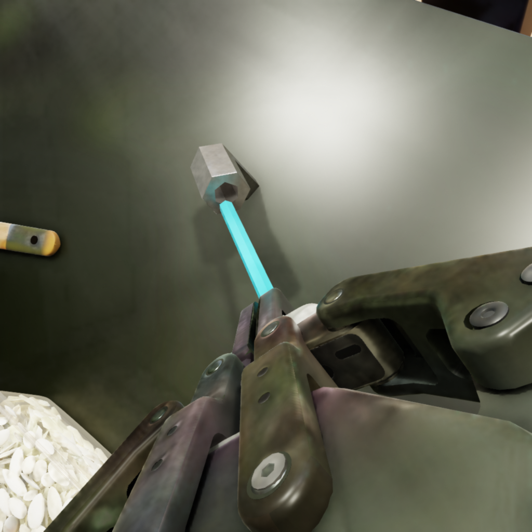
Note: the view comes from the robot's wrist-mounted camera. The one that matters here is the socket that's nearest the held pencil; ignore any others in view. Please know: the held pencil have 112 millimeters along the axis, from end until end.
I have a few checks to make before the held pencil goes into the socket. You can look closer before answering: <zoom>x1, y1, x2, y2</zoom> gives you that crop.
<zoom>180, 160, 280, 260</zoom>
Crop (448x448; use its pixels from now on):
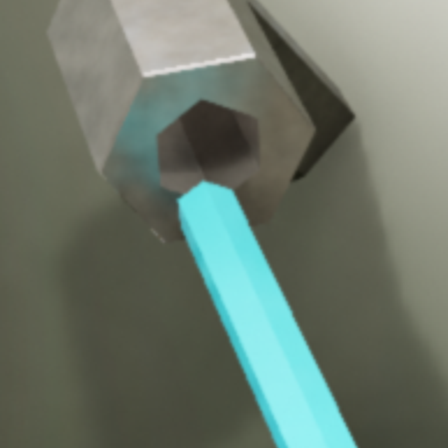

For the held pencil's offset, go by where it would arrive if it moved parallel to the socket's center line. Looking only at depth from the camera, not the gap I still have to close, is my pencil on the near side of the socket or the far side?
It's on the far side.

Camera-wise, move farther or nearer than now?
Nearer

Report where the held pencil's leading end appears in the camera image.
[206, 208]

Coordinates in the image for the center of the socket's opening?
[209, 152]

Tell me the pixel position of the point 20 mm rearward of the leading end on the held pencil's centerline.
[246, 304]

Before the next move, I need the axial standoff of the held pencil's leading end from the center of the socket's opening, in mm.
3

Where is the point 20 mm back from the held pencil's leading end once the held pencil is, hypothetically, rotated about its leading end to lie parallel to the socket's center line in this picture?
[248, 305]

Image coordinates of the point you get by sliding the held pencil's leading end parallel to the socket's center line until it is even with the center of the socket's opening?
[199, 193]

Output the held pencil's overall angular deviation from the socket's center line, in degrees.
1
